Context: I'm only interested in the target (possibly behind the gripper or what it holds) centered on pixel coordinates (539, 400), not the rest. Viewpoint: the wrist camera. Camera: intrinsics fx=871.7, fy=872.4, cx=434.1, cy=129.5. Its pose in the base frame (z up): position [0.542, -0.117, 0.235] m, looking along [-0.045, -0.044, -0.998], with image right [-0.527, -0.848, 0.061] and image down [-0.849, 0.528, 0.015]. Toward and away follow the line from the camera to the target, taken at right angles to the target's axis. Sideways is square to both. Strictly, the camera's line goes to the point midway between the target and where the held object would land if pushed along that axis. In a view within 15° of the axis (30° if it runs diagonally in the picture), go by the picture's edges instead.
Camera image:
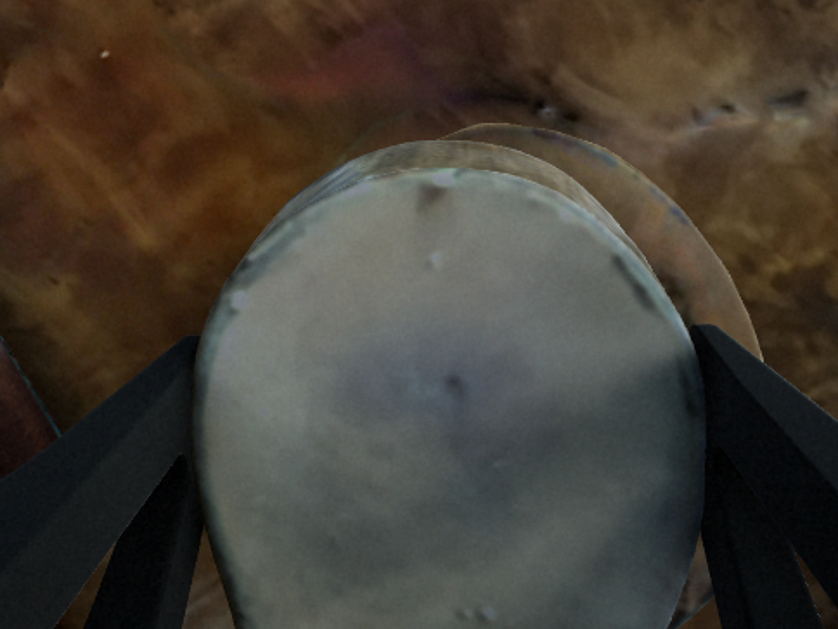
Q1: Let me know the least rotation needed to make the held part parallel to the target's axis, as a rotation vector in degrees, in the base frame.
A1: [5, -2, 0]

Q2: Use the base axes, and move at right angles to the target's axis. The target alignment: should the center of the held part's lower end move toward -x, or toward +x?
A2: -x

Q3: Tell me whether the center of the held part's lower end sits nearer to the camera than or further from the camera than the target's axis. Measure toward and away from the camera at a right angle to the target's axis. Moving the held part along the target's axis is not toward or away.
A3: nearer

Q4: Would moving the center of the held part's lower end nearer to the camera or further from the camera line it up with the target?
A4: further

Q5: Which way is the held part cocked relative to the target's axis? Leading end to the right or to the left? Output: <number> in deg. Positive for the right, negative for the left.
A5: 6

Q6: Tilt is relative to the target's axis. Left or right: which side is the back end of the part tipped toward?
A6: Left

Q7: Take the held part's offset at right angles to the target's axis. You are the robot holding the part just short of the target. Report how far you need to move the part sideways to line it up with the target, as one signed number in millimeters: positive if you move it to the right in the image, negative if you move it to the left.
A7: +14.6 mm
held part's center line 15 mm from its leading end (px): (430, 452)
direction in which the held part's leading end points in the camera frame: [0.03, -0.04, 1.00]
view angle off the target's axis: 21°
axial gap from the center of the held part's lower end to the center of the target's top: 0.0039 m
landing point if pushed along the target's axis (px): (432, 399)
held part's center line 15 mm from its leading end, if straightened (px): (441, 449)
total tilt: 6°
